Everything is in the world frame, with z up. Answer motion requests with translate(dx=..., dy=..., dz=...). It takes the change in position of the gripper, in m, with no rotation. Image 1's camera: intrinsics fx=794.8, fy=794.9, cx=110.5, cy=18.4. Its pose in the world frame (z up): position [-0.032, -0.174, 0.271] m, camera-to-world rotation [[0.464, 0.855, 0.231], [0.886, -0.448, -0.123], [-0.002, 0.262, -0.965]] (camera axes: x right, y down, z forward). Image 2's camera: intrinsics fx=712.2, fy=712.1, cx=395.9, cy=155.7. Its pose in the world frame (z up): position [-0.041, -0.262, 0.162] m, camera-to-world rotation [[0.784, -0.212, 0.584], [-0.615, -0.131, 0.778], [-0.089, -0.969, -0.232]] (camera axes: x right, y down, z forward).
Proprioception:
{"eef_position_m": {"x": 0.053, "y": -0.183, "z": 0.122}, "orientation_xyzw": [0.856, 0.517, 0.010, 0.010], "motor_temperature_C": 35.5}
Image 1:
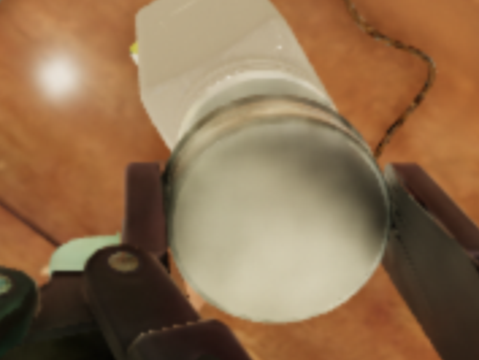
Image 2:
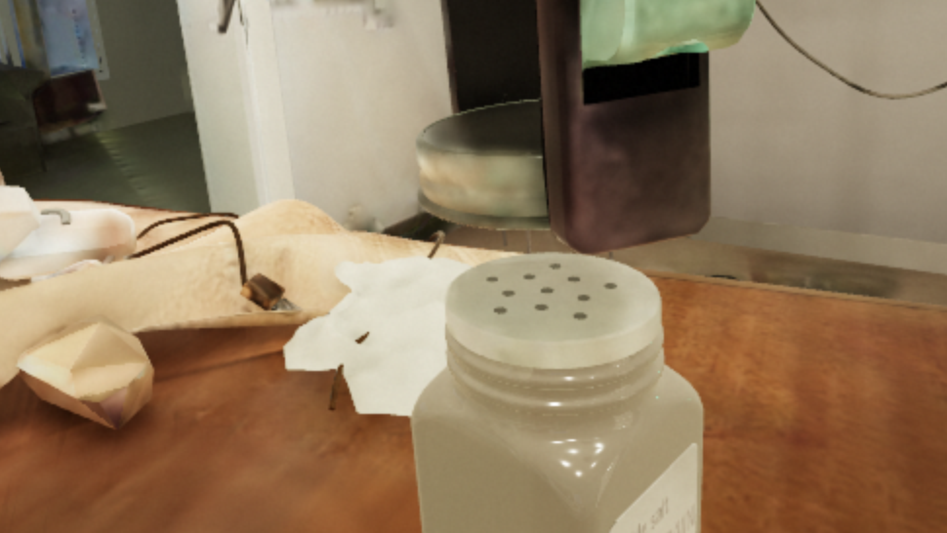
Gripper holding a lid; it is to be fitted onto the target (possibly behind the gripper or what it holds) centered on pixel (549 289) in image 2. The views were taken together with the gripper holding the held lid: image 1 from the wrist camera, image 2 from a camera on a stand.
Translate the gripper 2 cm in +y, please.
translate(dx=0.000, dy=0.020, dz=0.000)
